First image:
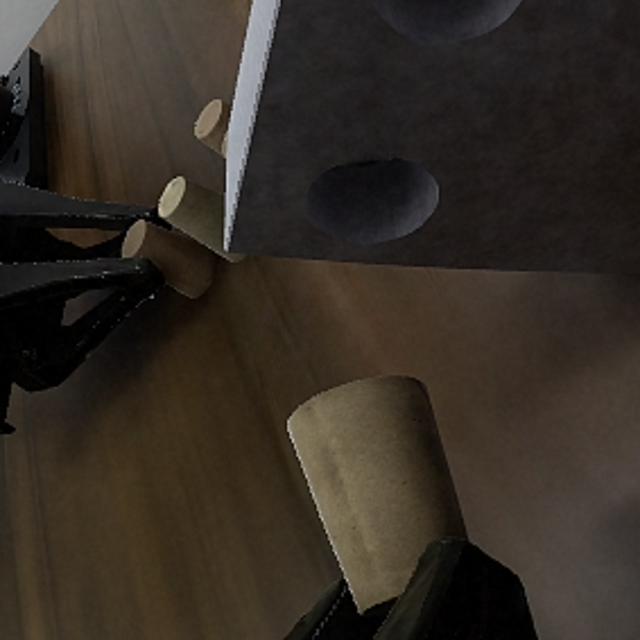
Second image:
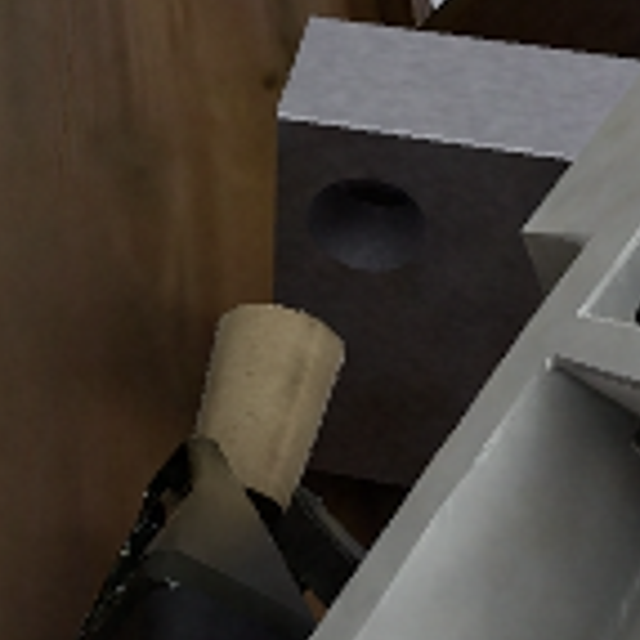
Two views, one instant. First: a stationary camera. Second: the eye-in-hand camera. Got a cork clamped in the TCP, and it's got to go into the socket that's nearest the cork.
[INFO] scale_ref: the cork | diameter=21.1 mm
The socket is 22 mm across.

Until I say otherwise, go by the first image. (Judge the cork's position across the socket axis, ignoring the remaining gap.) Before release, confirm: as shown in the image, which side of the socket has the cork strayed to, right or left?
Left

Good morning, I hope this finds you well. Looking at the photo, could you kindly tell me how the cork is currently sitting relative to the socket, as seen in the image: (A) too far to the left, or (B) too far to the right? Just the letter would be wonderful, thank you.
A

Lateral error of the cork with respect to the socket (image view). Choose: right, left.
Left

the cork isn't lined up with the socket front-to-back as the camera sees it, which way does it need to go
forward, toward the camera

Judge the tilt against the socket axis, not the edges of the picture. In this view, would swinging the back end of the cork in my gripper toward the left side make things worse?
No

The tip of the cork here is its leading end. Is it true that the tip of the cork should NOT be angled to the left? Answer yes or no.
yes

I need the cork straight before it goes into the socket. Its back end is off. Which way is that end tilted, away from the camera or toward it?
Away from the camera.

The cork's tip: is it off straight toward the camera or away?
Toward, by 5°.
